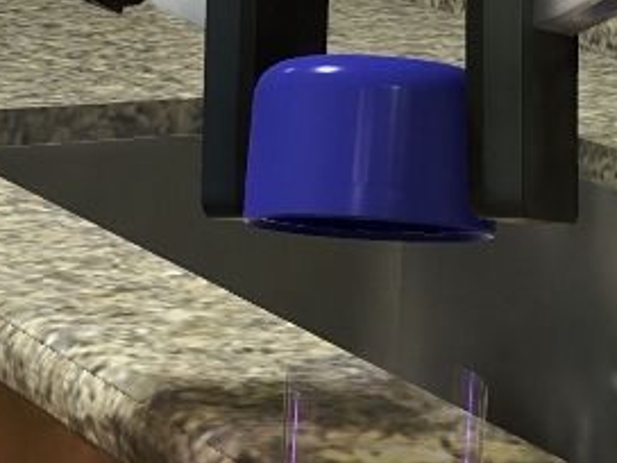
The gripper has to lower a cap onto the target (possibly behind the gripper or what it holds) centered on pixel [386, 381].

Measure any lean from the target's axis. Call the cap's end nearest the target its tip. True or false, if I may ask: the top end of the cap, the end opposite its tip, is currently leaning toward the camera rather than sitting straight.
False

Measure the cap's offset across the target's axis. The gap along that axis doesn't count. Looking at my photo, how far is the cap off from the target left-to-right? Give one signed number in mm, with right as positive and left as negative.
-3 mm
